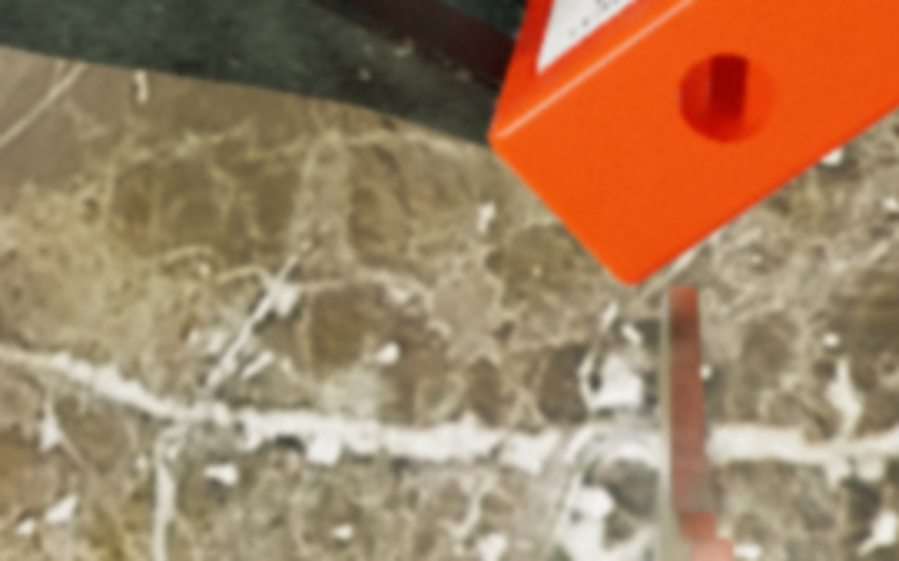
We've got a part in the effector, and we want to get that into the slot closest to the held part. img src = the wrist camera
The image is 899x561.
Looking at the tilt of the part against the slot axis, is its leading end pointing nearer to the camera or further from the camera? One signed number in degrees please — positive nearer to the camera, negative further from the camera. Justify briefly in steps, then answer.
If it were straight, the part would be seen about 33° from end-on
It's seen about 33° from end-on
Its rear end leans 33 - 33 = 0°
Final answer: 0
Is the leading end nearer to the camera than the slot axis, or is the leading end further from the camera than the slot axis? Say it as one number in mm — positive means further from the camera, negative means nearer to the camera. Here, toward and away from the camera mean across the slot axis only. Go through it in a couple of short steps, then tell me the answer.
Leading end at (677, 307), slot at (727, 98)
Gap along the axis ≈ 28.6 mm
Pushed straight in, it lands at (692, 123)
Its miss has a component of 27.4 px further from the camera
Scale that way ≈ 10.51 px/mm
Offset = 27.4 / 10.51 = 2.6 mm
Final answer: 2.6
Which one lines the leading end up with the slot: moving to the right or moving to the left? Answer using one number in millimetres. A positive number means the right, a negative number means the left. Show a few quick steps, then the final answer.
Leading end at (677, 307), slot at (727, 98)
Gap along the axis ≈ 28.6 mm
Pushed straight in, it lands at (692, 123)
Its miss has a component of 33.1 px to the left
Scale that way ≈ 11.81 px/mm
Offset = 33.1 / 11.81 = 2.8 mm
Final answer: 2.8
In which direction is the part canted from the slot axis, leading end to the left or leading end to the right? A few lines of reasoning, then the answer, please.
Leading end at (677, 307)
20 mm back along its center line: (682, 486)
If it were straight, that would be at (663, 486)
The difference has a component of 19.2 px to the right
At about 16.31 px/mm, that's 19.2 / 16.31 = 1.2 mm
Its rear end leans asin(1.2 / 20) = 3° that way, so its leading end points to the left
Final answer: left
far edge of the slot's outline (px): (724, 142)
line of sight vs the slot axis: 27°
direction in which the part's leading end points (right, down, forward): [0.03, -0.44, 0.90]
